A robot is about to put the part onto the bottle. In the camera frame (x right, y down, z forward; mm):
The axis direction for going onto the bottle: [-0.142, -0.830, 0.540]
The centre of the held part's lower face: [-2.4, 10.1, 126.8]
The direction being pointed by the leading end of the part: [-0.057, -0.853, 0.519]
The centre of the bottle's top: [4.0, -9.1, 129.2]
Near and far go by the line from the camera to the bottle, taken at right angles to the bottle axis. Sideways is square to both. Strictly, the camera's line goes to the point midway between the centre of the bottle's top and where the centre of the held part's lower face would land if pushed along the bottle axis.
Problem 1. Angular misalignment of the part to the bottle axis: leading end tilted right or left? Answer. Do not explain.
Right
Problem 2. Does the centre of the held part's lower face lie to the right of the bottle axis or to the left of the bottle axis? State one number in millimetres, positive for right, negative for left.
-9.7
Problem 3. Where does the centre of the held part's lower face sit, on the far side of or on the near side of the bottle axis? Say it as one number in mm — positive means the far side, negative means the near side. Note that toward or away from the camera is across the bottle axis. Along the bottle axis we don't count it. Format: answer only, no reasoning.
7.5
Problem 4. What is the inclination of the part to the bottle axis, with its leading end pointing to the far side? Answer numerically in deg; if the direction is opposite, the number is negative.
-1
